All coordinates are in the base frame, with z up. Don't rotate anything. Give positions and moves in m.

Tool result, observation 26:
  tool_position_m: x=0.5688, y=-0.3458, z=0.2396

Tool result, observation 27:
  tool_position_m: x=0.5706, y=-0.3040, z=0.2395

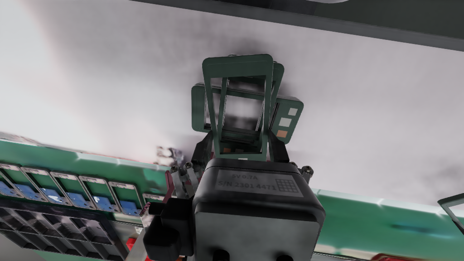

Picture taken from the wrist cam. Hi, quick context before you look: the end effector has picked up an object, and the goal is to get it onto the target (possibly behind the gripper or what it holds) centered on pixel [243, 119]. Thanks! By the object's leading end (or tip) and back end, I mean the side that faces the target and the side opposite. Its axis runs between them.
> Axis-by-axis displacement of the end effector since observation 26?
x=0.0018, y=0.0418, z=-0.0001
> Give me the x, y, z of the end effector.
x=0.5706, y=-0.3040, z=0.2395
